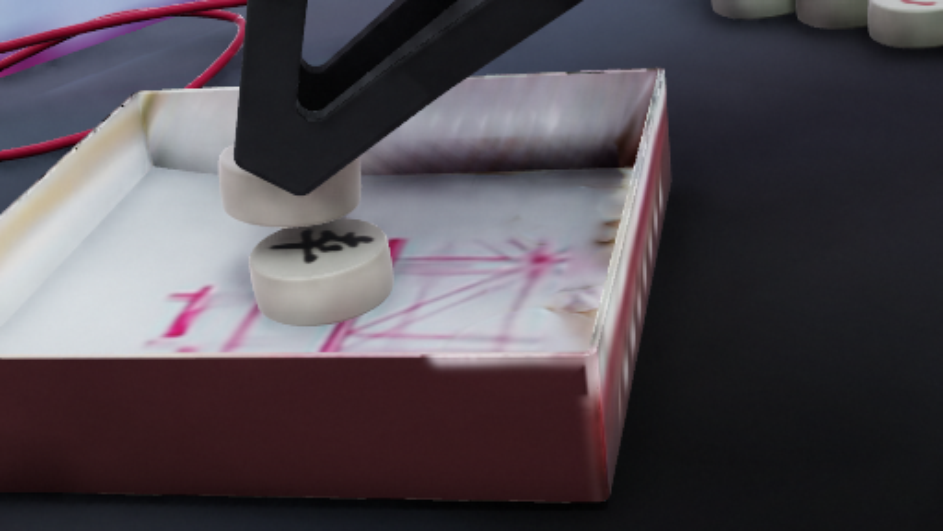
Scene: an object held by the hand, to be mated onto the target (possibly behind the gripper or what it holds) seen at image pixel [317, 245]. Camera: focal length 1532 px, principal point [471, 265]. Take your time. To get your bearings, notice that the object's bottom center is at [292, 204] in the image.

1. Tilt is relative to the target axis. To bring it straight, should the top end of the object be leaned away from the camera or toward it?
Lean it 2 degrees toward the camera.
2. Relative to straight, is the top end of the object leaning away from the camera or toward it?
It leans 2 degrees away from the camera.
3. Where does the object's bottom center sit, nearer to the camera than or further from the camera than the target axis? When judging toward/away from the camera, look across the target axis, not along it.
further
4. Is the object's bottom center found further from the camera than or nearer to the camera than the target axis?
further
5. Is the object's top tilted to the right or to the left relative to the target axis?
right
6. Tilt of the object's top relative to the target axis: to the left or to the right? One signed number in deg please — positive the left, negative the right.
-7
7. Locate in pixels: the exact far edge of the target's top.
[312, 218]
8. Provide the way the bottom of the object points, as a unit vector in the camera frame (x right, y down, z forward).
[0.01, 0.92, 0.38]
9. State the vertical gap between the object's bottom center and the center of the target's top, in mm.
5.9
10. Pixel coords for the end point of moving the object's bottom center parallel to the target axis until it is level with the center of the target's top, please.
[297, 232]
